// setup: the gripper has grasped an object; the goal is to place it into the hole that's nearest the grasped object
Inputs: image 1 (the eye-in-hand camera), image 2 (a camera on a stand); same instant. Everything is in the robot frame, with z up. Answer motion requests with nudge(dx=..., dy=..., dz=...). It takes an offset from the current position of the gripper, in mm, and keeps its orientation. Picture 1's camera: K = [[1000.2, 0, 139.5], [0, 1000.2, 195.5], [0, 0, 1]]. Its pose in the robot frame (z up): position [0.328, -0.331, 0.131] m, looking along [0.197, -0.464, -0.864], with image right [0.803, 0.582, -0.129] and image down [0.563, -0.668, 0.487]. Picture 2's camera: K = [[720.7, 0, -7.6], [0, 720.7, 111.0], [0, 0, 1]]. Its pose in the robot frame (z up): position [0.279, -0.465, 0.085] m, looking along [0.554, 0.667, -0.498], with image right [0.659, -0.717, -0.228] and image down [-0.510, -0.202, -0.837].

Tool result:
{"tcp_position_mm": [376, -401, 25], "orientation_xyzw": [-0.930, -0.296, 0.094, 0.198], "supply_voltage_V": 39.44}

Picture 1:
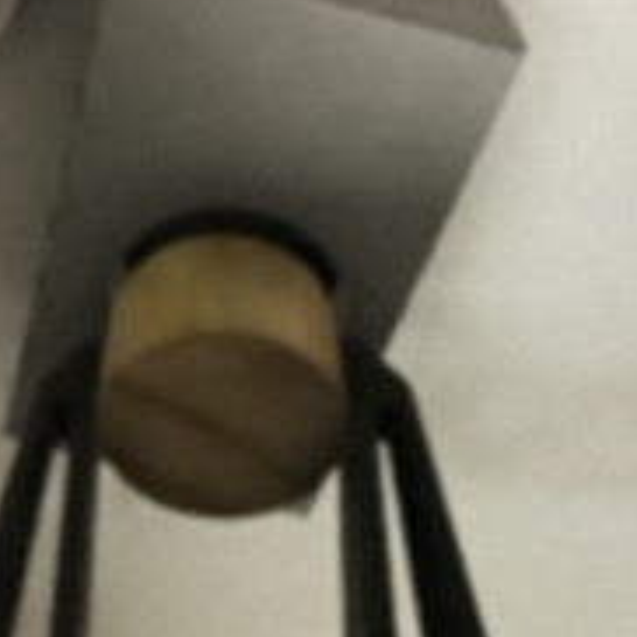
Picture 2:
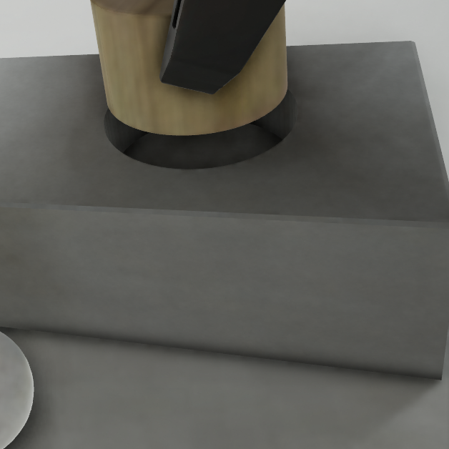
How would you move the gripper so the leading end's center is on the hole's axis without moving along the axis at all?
nudge(dx=0, dy=0, dz=0)
